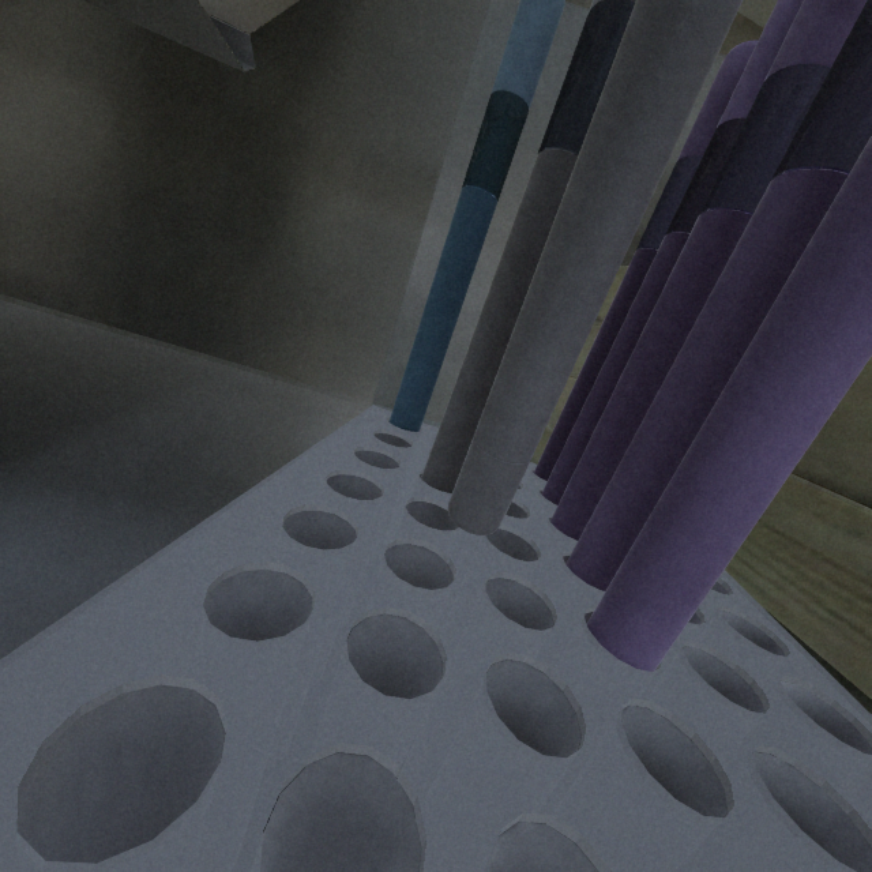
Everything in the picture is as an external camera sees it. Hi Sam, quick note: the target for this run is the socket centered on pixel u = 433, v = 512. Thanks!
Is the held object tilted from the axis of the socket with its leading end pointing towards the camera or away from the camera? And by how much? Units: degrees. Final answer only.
8 degrees away
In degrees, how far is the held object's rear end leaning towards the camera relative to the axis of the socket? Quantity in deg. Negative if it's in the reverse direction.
+8
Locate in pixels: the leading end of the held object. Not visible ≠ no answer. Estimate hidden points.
[471, 520]
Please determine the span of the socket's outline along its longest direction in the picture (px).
59
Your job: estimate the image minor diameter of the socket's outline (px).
28
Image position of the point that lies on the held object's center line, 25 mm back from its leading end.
[534, 368]
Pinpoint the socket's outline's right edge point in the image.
[461, 524]
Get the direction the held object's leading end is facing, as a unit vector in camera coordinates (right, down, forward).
[-0.28, 0.87, 0.41]
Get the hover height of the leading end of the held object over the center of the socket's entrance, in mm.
2.4
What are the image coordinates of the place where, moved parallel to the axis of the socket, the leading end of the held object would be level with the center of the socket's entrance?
[466, 532]
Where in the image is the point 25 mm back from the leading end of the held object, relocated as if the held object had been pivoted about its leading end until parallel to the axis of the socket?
[535, 366]
